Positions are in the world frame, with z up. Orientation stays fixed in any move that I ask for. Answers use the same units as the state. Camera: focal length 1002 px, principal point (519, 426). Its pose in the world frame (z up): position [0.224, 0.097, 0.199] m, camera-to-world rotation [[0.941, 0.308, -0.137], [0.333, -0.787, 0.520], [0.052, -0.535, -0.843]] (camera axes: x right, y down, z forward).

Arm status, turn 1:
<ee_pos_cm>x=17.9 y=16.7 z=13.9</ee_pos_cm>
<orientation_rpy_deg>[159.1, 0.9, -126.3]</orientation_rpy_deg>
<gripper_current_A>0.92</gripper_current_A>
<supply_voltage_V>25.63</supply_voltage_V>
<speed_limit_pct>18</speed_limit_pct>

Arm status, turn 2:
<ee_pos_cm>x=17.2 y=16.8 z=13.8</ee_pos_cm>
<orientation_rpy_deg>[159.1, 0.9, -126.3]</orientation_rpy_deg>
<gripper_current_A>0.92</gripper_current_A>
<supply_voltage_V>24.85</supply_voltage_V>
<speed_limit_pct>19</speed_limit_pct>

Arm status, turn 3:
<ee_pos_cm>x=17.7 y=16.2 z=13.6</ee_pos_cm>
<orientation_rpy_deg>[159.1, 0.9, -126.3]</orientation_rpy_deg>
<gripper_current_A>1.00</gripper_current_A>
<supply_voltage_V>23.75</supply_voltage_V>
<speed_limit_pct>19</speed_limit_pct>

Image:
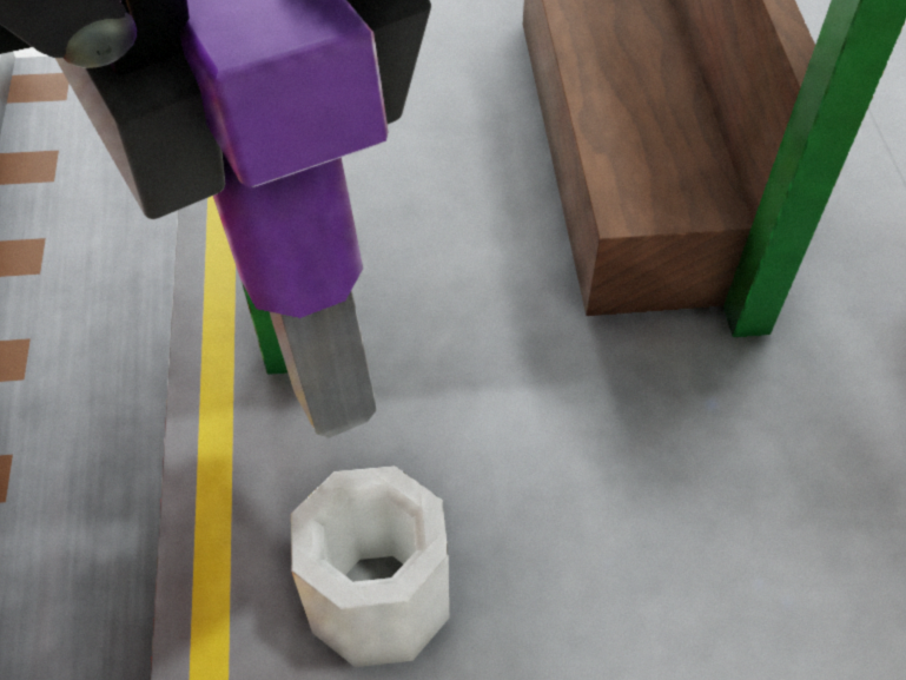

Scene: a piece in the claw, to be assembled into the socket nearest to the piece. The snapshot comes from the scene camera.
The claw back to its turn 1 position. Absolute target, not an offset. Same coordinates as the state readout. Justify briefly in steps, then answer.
Now at x=17.7 y=16.2 z=13.6
Move by x=0.2 y=0.5 z=0.3
x: 17.7 + 0.2 = 17.9
y: 16.2 + 0.5 = 16.7
z: 13.6 + 0.3 = 13.9
Final answer: x=17.9 y=16.7 z=13.9
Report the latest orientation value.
[159.1, 0.9, -126.3]
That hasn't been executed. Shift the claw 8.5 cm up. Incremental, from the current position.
x=0.0 y=0.0 z=8.5
